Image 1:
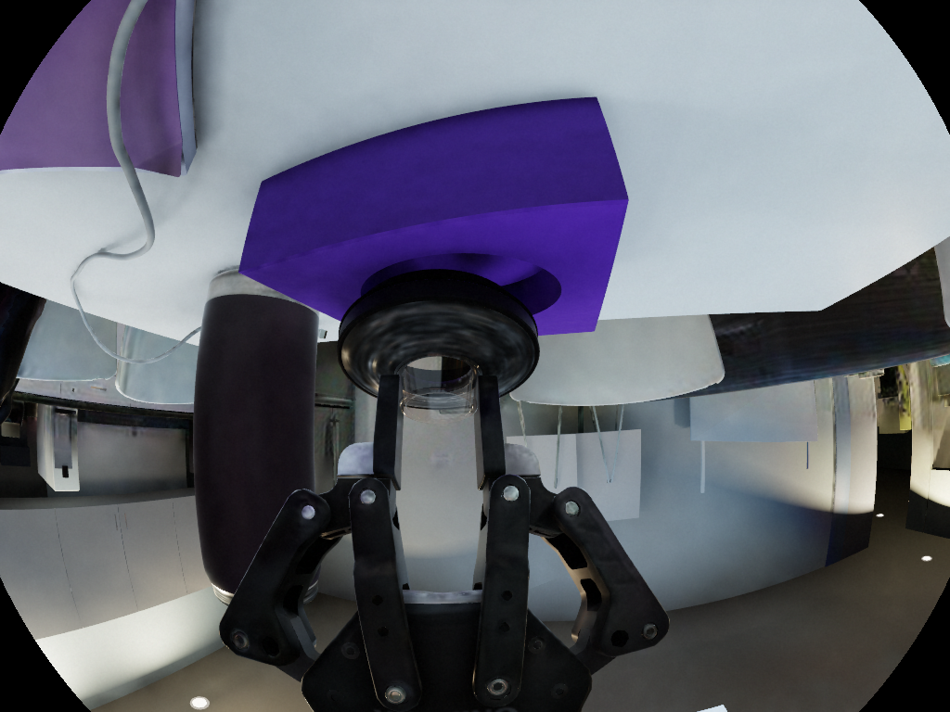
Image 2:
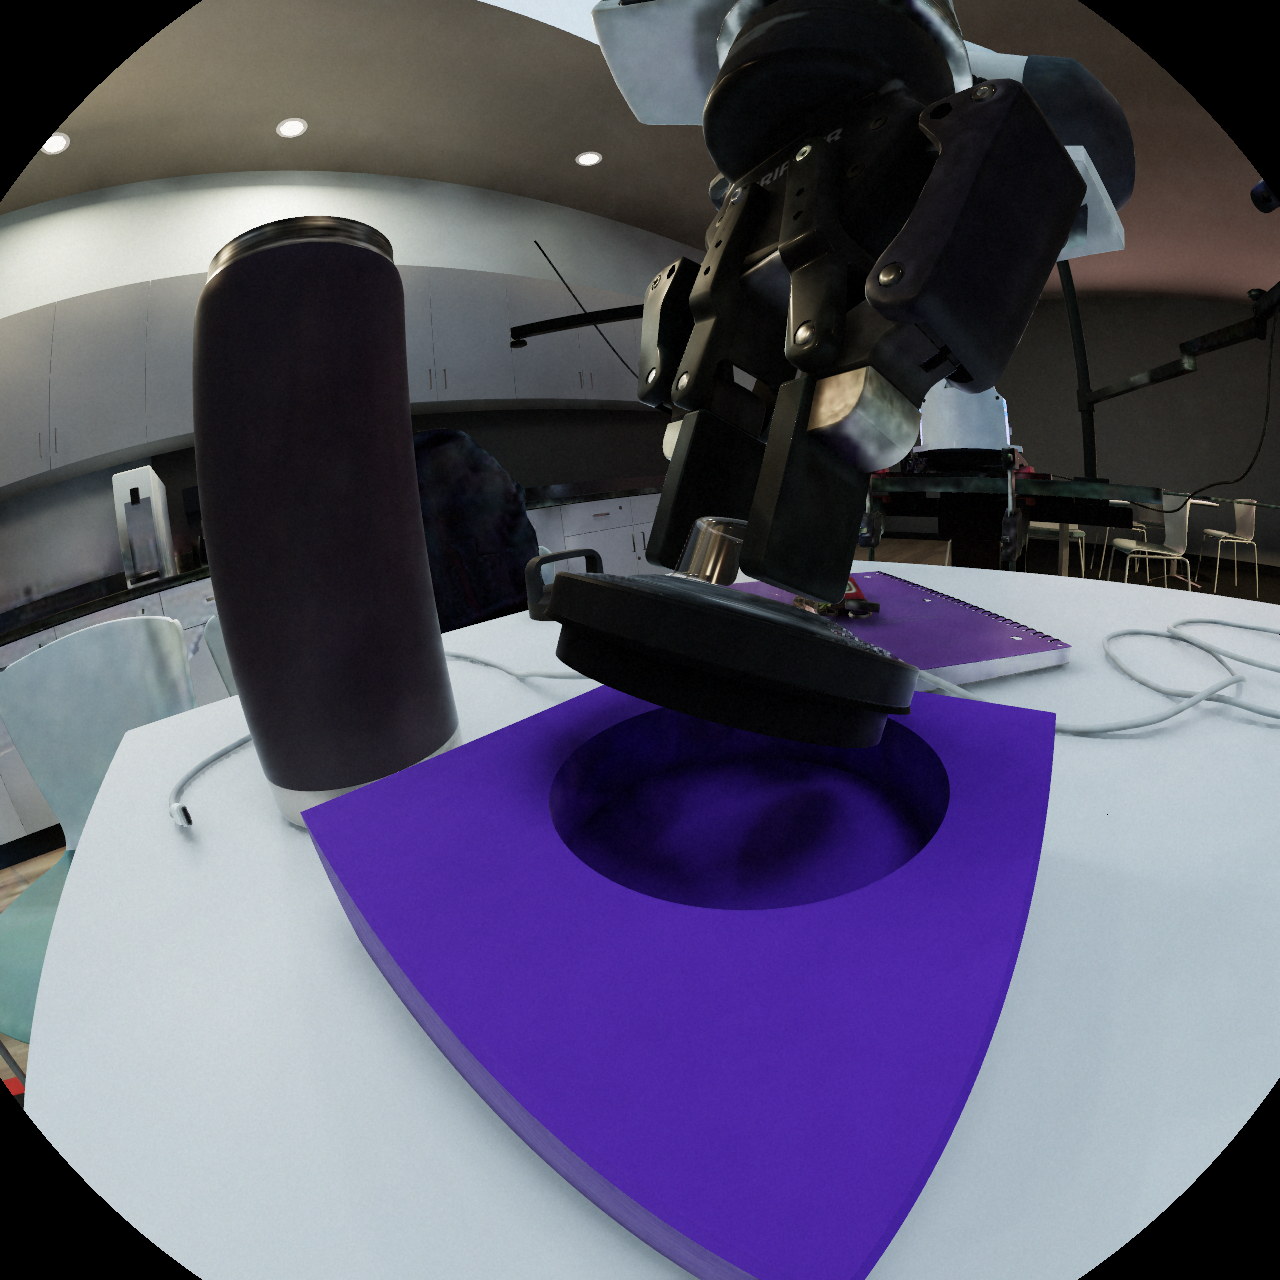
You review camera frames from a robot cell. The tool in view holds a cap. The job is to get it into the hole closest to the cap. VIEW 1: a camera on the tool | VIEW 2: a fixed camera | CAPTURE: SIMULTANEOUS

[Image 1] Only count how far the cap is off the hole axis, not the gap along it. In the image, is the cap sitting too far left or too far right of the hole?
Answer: Left
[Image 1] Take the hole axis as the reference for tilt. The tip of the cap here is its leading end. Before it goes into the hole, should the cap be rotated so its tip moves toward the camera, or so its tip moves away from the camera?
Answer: It should be rotated so its tip moves toward the camera.
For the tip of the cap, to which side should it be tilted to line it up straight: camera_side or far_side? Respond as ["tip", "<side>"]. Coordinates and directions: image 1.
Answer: ["tip", "camera_side"]
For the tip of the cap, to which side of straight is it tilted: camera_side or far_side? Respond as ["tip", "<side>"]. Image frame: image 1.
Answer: ["tip", "far_side"]
